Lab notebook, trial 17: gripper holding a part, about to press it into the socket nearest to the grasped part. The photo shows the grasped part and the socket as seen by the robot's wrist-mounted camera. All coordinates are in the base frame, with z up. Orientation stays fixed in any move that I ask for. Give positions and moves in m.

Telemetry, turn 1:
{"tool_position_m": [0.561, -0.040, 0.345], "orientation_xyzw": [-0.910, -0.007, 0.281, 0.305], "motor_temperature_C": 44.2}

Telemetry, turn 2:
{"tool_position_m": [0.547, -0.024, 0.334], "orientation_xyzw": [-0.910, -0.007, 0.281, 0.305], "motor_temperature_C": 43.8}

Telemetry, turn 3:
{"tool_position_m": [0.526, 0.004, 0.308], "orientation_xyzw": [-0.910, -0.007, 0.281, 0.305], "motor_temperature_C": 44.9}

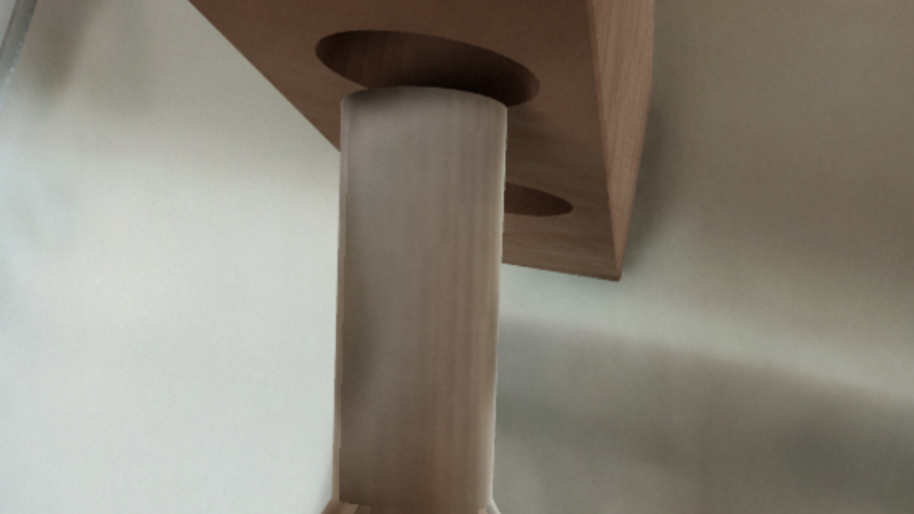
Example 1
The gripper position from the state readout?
[0.526, 0.004, 0.308]

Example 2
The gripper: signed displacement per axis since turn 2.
[-0.021, 0.028, -0.026]
